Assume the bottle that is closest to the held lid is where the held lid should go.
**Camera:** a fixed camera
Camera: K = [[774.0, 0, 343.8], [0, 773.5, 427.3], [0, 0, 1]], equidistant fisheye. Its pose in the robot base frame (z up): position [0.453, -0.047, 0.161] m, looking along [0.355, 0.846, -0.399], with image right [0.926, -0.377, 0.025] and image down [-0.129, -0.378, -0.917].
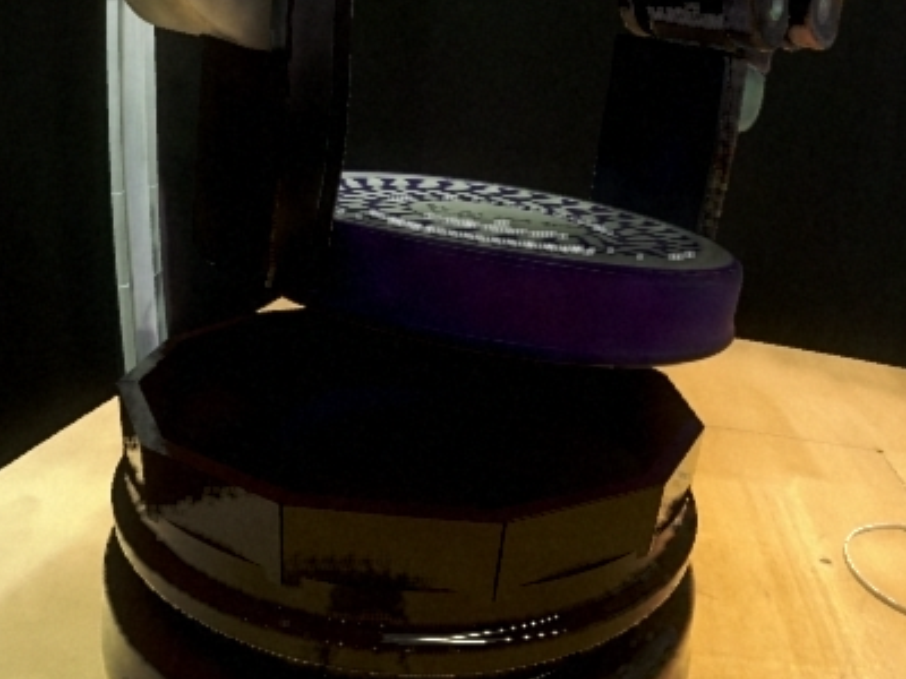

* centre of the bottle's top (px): [412, 374]
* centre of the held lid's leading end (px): [489, 277]
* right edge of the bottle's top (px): [694, 399]
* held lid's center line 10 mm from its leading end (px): [500, 205]
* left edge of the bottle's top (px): [140, 355]
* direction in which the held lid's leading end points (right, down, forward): [-0.10, 0.90, 0.43]
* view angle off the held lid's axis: 77.3 deg
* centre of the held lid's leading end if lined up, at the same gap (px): [415, 327]
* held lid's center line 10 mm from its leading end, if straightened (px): [494, 204]
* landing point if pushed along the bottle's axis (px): [486, 313]
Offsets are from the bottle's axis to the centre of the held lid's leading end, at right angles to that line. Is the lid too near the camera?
No
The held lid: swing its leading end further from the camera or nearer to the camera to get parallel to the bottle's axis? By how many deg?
1.1 deg nearer
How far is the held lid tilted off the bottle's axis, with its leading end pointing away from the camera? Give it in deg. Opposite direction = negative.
+1.1
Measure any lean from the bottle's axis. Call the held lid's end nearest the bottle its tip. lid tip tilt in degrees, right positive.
-4.3
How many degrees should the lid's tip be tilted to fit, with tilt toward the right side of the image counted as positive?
4.3°
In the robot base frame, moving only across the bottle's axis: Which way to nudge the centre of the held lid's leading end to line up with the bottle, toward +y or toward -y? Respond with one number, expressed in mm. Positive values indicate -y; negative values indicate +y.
+19.5
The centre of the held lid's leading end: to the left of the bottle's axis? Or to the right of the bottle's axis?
right
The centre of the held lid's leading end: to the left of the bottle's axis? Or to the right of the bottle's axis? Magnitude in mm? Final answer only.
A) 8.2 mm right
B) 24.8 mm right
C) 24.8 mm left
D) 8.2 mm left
A
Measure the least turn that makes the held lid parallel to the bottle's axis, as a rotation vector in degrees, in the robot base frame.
[-3, -3, 0]
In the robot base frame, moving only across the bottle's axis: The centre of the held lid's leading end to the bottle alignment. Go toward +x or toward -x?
-x
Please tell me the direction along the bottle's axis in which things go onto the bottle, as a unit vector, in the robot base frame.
[0.00, 0.00, -1.00]
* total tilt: 4.4 deg
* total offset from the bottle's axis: 28.9 mm
